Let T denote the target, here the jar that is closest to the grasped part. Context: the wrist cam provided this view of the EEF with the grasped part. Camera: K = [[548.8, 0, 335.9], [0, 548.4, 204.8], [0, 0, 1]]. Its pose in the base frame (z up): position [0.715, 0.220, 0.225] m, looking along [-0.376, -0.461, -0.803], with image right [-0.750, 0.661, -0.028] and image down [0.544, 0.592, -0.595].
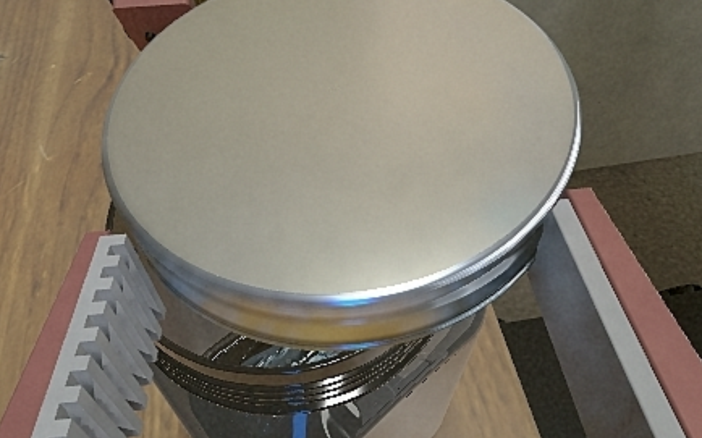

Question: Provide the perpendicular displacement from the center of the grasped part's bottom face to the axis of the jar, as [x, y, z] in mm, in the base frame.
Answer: [11.3, -8.1, 0.0]
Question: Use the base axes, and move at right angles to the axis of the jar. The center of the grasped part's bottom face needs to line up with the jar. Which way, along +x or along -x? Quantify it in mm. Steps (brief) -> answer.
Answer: Move right ≈ -13.9 mm, along [-0.82, 0.58, 0.00]
Move farther from the camera ≈ 0.1 mm, along [-0.58, -0.82, 0.00]
x: -13.9 × -0.82 + 0.1 × -0.58 = 11.3 mm
=> +x, 11.3 mm
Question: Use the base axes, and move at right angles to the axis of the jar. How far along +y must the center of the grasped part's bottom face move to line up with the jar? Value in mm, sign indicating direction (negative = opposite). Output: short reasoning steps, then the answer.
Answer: Move right ≈ -13.9 mm, along [-0.82, 0.58, 0.00]
Move farther from the camera ≈ 0.1 mm, along [-0.58, -0.82, 0.00]
y: -13.9 × 0.58 + 0.1 × -0.82 = -8.1 mm
=> -8.1
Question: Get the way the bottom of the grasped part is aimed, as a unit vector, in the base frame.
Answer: [-0.04, 0.03, -1.00]
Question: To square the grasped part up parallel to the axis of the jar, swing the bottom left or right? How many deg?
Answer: left, 3°
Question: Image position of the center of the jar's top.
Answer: (281, 202)
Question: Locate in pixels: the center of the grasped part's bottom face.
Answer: (344, 150)
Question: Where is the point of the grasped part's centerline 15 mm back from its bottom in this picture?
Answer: (338, 93)
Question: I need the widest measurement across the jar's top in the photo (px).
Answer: 358 px
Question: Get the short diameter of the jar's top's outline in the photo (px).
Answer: 287 px
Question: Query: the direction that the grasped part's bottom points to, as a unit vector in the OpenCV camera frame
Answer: [0.08, 0.59, 0.80]
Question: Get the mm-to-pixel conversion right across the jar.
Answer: 4.6
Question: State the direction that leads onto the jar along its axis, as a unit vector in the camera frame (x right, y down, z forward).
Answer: [0.03, 0.59, 0.80]
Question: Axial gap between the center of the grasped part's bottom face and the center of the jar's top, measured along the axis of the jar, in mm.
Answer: 14.8 mm
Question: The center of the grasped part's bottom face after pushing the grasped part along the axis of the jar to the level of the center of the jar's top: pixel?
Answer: (345, 196)
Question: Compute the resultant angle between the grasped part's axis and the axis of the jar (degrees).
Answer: 3°
